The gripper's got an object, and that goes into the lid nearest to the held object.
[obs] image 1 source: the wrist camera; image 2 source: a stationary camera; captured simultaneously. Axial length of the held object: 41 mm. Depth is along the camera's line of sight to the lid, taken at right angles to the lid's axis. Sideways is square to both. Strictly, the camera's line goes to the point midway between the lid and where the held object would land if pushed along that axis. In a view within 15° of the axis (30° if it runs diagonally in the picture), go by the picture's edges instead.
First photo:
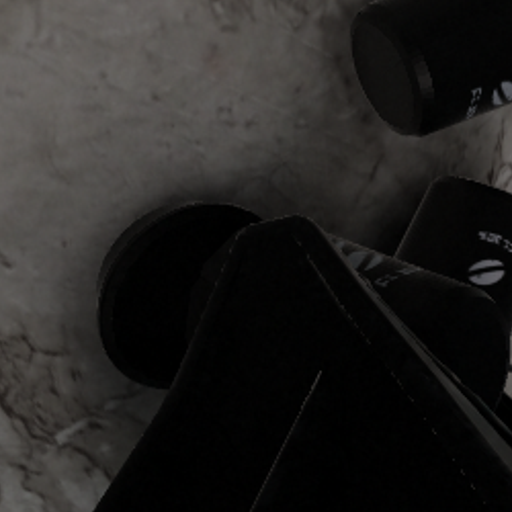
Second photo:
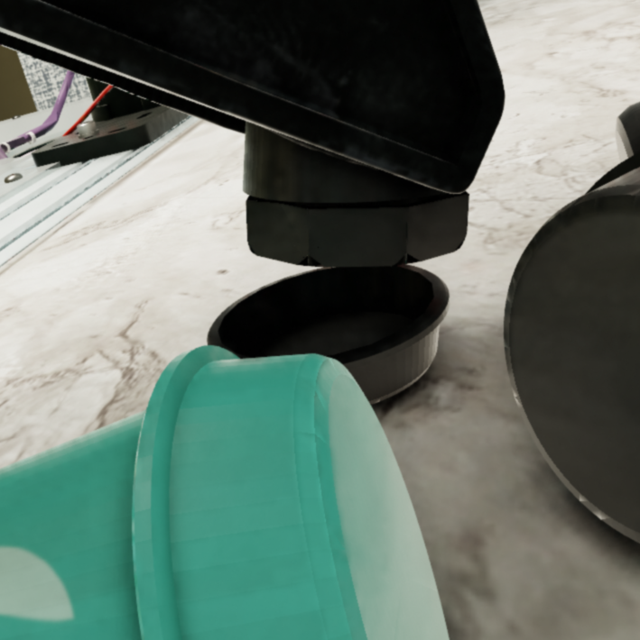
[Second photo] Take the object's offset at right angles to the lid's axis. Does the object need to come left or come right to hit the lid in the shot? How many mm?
Left, 6.3 mm
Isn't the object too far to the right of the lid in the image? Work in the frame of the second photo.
Yes
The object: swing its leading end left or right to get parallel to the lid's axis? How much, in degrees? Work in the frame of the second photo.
11.4° right
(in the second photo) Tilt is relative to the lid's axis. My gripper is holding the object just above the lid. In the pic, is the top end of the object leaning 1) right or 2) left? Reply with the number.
1
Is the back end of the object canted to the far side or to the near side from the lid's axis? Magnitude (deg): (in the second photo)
5.6° to the far side
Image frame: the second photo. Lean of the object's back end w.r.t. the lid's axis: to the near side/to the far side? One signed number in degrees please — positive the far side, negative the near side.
5.6
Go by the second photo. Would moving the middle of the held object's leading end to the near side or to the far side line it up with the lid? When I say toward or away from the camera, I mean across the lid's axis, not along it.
Far side
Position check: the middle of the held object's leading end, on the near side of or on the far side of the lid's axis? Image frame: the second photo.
Near side
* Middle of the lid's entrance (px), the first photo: x=199, y=303
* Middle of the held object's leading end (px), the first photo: x=260, y=309
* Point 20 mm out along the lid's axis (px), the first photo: x=264, y=362
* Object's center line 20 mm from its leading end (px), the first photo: x=348, y=342
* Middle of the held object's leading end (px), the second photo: x=352, y=241
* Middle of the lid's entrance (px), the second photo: x=322, y=308
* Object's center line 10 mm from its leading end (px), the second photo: x=353, y=171
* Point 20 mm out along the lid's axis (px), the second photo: x=293, y=181
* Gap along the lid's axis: 9.7 mm
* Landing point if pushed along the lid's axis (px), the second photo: x=364, y=302
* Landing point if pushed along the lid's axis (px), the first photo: x=229, y=284
